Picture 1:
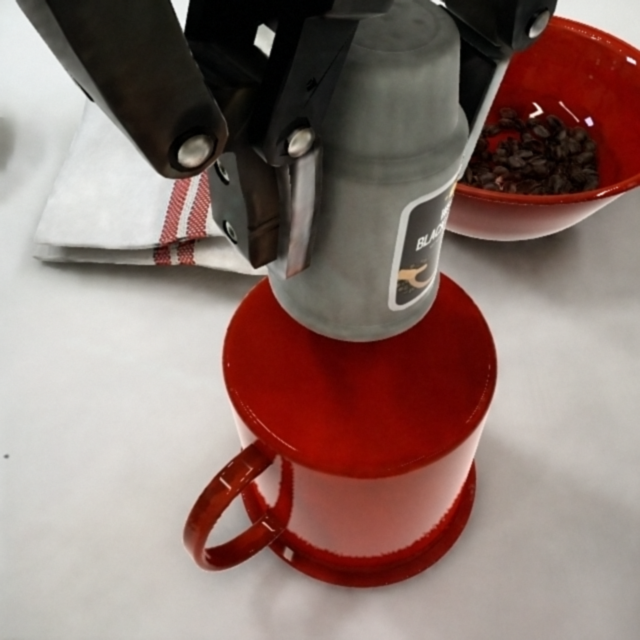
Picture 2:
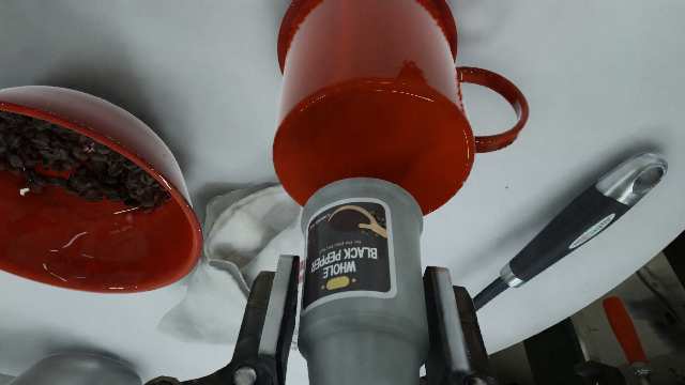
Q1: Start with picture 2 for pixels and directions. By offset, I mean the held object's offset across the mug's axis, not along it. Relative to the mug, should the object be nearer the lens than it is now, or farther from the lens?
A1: Nearer
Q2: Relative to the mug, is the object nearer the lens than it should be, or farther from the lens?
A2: Farther
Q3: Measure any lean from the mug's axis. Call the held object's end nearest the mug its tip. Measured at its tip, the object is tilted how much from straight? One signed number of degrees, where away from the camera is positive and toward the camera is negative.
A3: +4°
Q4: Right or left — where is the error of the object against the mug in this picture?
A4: Left
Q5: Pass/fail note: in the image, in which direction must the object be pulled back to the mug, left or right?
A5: Right
